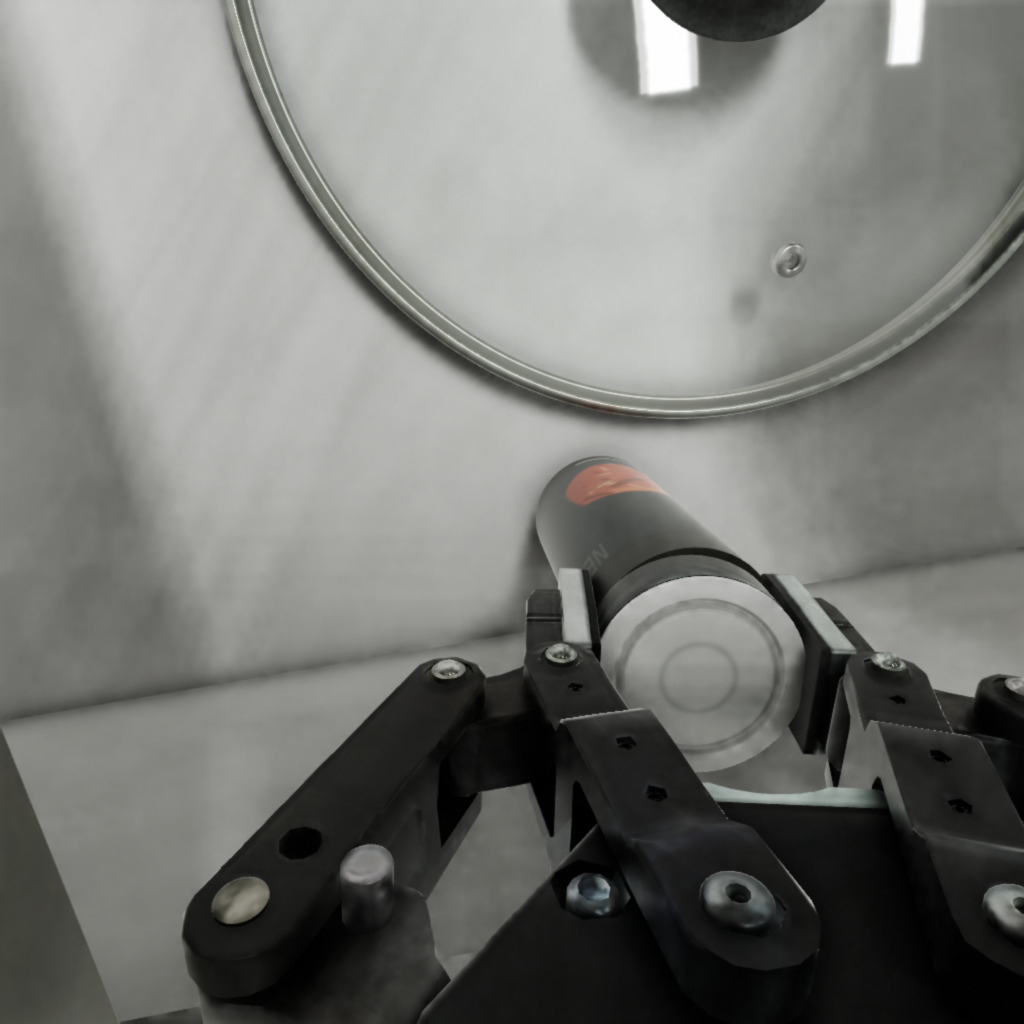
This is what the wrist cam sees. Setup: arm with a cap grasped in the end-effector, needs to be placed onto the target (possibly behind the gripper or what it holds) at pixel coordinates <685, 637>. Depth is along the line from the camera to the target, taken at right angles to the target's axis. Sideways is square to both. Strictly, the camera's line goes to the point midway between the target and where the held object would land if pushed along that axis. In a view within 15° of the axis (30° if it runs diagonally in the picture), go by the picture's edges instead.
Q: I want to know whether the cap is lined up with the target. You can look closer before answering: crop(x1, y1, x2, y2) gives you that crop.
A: crop(460, 430, 860, 830)
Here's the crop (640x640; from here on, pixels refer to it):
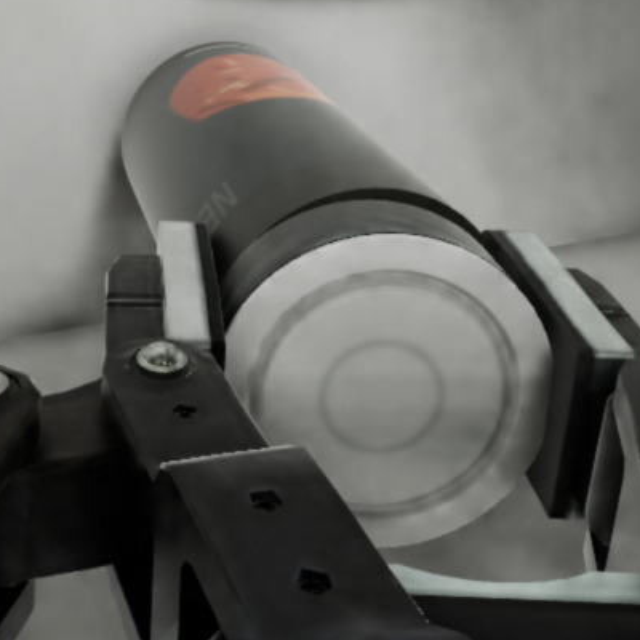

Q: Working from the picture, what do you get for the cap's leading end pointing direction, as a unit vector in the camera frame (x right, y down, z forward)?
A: [0.02, -0.25, 0.97]

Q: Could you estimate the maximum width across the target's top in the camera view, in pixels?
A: 308

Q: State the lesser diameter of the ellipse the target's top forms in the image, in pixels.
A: 267

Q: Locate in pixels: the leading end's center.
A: (359, 350)

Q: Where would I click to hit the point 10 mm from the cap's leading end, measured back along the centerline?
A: (376, 386)

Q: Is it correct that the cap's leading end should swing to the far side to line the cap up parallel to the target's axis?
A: No

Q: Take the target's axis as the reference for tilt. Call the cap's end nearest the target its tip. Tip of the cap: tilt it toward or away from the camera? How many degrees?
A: Toward, 6°

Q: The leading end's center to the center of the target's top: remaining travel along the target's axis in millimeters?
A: 4.2 mm

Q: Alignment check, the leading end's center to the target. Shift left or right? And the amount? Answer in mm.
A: 1.5 mm right

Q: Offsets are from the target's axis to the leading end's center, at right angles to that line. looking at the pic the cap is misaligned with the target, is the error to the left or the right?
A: to the left

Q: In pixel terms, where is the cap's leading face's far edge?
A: (441, 466)

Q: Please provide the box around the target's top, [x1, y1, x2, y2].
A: [209, 187, 510, 466]

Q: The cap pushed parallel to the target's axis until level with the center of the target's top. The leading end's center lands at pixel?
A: (348, 334)

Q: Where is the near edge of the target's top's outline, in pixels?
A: (279, 218)
